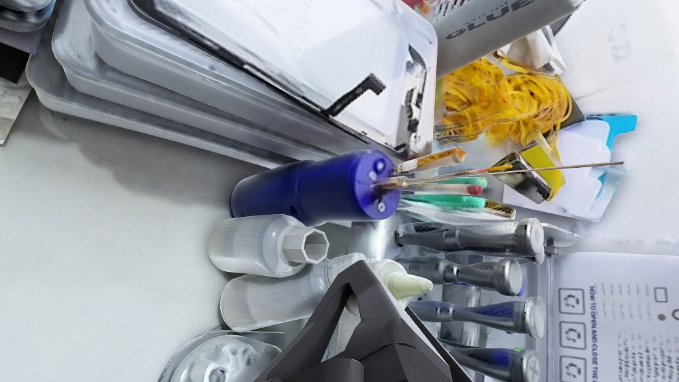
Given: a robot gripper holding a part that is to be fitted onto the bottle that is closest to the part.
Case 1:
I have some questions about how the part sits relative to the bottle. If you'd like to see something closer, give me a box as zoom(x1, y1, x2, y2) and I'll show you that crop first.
zoom(270, 192, 460, 382)
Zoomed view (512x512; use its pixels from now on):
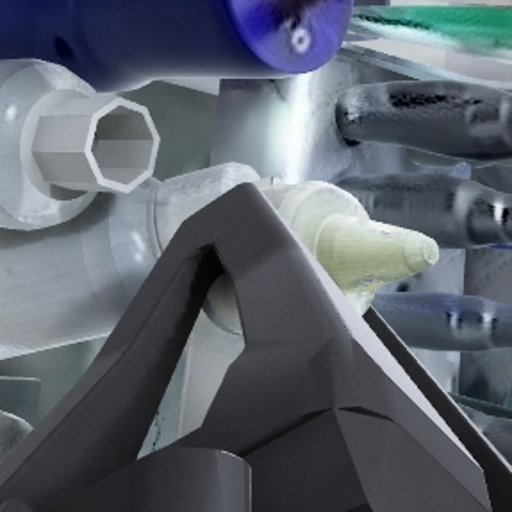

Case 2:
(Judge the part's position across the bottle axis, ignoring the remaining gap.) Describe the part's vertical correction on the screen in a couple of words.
Move it up

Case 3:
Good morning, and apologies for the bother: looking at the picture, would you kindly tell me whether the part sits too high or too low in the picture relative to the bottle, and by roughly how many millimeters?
Too low, by 19.3 mm

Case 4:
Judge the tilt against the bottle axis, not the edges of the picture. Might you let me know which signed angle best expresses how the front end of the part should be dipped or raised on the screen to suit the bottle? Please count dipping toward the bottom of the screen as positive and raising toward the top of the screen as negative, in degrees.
-8.8°

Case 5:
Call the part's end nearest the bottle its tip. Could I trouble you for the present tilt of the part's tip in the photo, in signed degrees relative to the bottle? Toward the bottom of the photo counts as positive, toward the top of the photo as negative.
+8.8°

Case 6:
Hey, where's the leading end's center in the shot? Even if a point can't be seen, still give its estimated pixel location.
(239, 263)

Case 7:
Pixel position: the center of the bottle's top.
(122, 144)

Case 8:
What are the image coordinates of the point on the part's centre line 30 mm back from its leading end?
(378, 249)

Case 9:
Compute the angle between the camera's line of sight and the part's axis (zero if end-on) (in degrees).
42.8°

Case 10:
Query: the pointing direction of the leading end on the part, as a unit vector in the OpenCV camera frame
[-0.64, 0.25, 0.72]

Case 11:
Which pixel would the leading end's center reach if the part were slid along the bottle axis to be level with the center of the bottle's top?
(125, 249)
